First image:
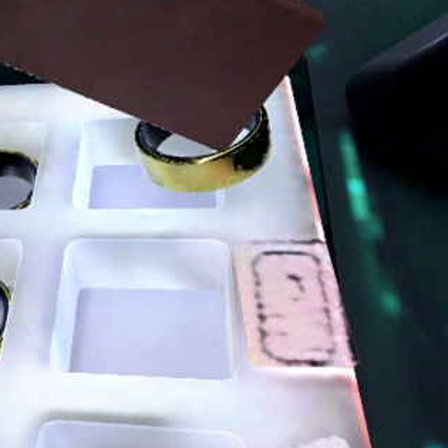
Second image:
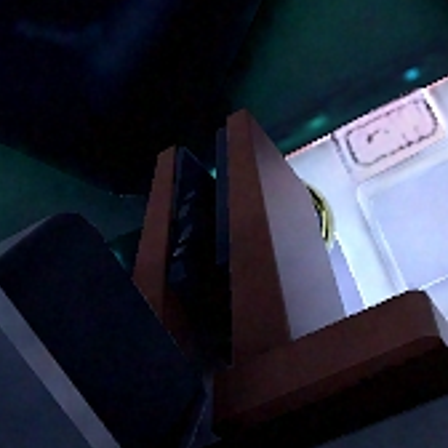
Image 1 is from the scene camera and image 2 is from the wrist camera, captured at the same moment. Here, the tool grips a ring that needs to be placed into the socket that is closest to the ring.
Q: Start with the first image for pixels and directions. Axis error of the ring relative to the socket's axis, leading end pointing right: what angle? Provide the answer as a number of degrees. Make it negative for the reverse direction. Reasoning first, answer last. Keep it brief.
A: Leading end at [204, 154]
10 mm back along its center line: [195, 109]
If it were straight, that would be at [204, 110]
The difference has a component of 9.0 px left
At about 5.88 px/mm, that's 9.0 / 5.88 = 1.5 mm
Its rear end leans asin(1.5 / 10) = 9° that way, so its leading end points right
So: 9
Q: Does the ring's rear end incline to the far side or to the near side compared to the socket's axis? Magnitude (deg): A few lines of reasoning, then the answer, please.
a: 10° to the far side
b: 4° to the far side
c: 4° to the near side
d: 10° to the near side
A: If it were straight, the ring would be seen about 50° from end-on
It's seen about 54° from end-on
Its rear end leans 54 - 50 = 4° to the far side, so its leading end points to the near side
So: b
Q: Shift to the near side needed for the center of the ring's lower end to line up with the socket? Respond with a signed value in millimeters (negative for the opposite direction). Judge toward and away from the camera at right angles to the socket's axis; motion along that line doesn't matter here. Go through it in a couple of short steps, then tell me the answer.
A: The first image: leading end at [204, 154], socket at [148, 159]
The second image: leading end at [287, 227], socket at [293, 280]
Let g be the gap along the axis, d the offset away from the first image's camera, and s the offset to the right in the first image
s ≈ 10.6 mm
In the first image it looks 0.3 mm out along the axis: 0.77 g + 0.64 d - 0.03 s = 0.3
In the second image it looks -11.1 mm across the axis (down is positive): 0.64 d - 0.77 s = -11.1
Solving: g = 4.6 mm, d = -4.6 mm
So: -4.6
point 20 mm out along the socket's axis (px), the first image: [142, 74]
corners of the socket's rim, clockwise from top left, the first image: [84, 120], [216, 115], [224, 206], [72, 208]
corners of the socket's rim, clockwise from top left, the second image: [224, 251], [323, 203], [368, 311], [261, 359]
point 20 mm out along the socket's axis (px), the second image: [262, 271]
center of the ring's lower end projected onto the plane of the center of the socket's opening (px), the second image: [294, 231]
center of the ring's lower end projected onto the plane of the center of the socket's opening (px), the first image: [204, 173]
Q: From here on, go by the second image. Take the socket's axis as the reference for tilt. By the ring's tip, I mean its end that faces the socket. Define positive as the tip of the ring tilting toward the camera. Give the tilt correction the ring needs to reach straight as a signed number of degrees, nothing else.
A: 4
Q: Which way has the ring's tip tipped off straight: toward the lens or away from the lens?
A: Away from the lens, by 4°.
